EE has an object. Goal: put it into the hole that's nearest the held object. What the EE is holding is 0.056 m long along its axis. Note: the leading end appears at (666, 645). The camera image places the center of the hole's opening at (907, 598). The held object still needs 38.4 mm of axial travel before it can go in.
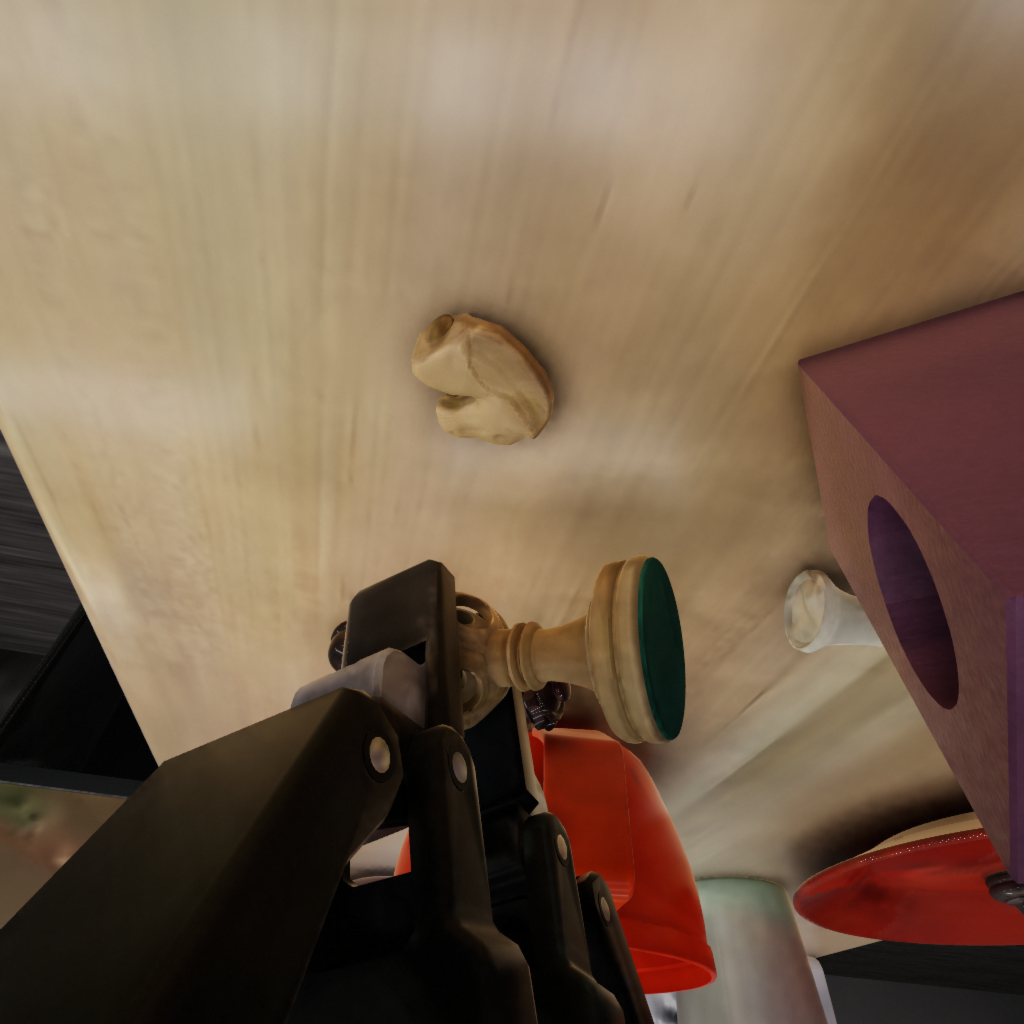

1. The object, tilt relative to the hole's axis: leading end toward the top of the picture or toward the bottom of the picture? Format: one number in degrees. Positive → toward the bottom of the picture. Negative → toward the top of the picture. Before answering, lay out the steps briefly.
Leading end at (666, 645)
30 mm back along its center line: (510, 655)
If it were straight, that would be at (505, 674)
The difference has a component of 17.8 px toward the top of the picture
At about 5.45 px/mm, that's 17.8 / 5.45 = 3.3 mm
Its rear end leans asin(3.3 / 30) = 6° that way, so its leading end points toward the bottom of the picture
So: 6
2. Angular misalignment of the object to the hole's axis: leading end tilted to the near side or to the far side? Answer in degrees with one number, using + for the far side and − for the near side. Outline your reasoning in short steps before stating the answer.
Leading end at (666, 645)
30 mm back along its center line: (510, 655)
If it were straight, that would be at (505, 674)
The difference has a component of 6.5 px to the far side
At about 1.94 px/mm, that's 6.5 / 1.94 = 3.4 mm
Its rear end leans asin(3.4 / 30) = 7° that way, so its leading end points to the near side
So: -7
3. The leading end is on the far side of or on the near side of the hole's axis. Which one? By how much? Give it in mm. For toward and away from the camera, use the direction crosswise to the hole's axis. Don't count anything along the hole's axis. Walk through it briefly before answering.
Leading end at (666, 645), hole at (907, 598)
Gap along the axis ≈ 38.4 mm
Pushed straight in, it lands at (922, 599)
Its miss has a component of 13.8 px to the near side
Scale that way ≈ 1.71 px/mm
Offset = 13.8 / 1.71 = 8.1 mm
So: 8.1 mm to the near side
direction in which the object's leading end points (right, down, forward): [0.89, -0.16, -0.44]
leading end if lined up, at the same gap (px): (671, 641)
